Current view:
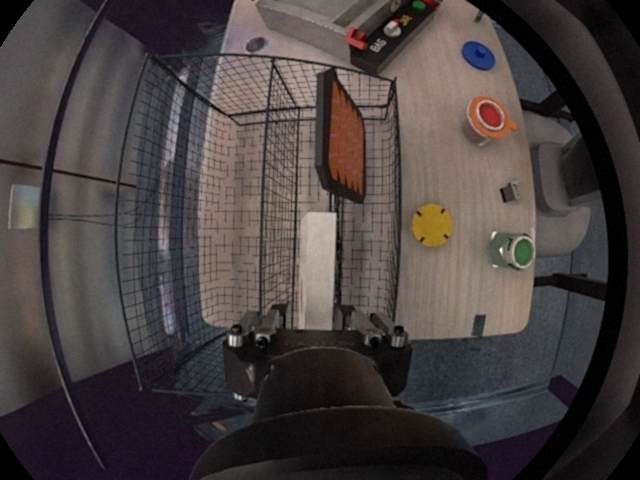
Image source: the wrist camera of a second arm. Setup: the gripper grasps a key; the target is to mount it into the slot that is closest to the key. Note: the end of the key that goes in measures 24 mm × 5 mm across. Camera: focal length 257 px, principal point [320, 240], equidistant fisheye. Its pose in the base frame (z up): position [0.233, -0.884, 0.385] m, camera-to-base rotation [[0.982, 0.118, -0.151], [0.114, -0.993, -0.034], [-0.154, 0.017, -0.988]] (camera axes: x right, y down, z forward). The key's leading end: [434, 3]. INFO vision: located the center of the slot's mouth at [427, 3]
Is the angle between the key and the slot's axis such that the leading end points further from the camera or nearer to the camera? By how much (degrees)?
Can't tell exactly from this view: somewhere between 11 degrees nearer and 18 degrees further. A closer look or another angle would help.

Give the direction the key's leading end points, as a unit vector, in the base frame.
[-0.09, -0.03, -1.00]

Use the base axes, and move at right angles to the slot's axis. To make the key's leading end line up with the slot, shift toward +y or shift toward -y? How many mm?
Can't tell exactly from this view: probably between 1.0 mm +y and 17.0 mm +y. A closer look or another angle would help.

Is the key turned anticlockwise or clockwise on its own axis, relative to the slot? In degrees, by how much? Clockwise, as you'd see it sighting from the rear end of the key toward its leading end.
Can't tell exactly from this view: probably between 19 degrees clockwise and 19 degrees anticlockwise. I'd look again from closer, or from another side.

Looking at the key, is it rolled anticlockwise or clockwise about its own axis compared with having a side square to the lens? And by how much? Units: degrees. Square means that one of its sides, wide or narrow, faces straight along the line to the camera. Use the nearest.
Unclear from this view: probably between 51 degrees clockwise and 12 degrees clockwise. A closer look or another angle would help.

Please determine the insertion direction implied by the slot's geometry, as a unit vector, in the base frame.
[0.00, 0.00, -1.00]

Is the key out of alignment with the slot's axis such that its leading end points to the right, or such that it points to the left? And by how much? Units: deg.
Unclear from this view: somewhere between 25 degrees left and 4 degrees right. I'd look again from closer, or from another side.

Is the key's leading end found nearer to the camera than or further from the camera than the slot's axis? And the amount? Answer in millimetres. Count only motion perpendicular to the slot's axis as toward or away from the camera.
Unclear from this view: probably between 14.0 mm nearer and 3.0 mm further. I'd look again from closer, or from another side.
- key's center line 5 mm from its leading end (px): [435, 1]

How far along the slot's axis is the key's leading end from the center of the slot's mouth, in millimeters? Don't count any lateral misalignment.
Can't tell exactly from this far: about 0 to 52 mm. A closer look would help.
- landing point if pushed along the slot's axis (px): [434, 5]
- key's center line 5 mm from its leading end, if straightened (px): [435, 1]
